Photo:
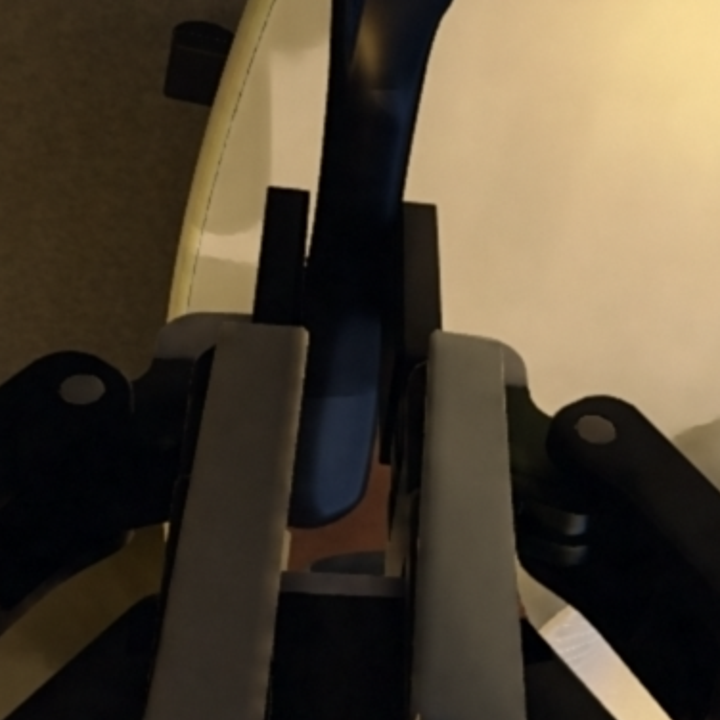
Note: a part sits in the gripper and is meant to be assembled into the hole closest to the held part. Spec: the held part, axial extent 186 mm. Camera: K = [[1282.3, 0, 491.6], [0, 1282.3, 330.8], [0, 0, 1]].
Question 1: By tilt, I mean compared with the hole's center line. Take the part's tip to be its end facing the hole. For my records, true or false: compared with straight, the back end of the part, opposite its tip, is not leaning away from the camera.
True
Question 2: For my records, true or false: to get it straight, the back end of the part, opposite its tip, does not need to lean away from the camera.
False
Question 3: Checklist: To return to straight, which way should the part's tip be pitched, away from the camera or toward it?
The tip should be pitched 5° toward the camera.
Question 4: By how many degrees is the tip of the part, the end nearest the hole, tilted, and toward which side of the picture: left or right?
2° to the right
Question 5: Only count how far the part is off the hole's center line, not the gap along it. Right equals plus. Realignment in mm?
11.8 mm
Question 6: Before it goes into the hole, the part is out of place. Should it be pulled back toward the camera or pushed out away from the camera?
Pushed out
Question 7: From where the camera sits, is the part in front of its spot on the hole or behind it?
in front
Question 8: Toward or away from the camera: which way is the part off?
Toward the camera
